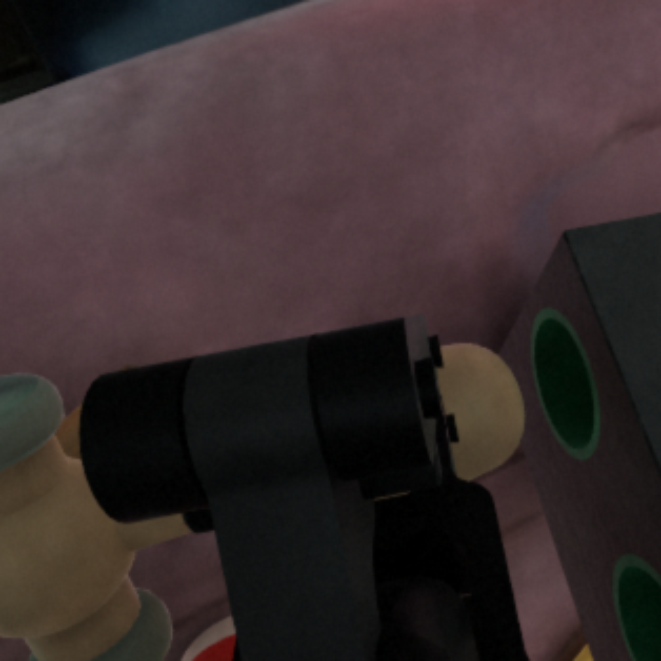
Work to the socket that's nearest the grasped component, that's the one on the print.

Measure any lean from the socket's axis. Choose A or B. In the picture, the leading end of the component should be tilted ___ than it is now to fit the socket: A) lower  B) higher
A
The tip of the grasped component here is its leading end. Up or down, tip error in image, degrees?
Up 4°
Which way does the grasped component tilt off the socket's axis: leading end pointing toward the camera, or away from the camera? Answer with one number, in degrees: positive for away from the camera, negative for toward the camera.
-3
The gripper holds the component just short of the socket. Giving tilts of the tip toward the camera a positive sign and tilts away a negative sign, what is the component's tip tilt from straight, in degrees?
+3°
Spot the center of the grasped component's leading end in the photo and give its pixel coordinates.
(515, 392)
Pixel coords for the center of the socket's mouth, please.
(562, 383)
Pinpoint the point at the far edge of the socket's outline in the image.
(539, 389)
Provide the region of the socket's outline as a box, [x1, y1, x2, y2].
[534, 318, 594, 449]
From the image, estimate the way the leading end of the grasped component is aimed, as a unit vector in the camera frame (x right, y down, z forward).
[0.94, -0.28, 0.21]
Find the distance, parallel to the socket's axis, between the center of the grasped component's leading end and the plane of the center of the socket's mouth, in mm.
12.5 mm
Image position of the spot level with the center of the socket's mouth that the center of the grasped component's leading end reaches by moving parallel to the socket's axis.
(561, 381)
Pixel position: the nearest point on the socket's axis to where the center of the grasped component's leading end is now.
(516, 395)
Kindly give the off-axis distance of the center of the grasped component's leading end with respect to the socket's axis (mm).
0.7 mm
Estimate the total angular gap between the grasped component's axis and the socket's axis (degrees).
5 degrees
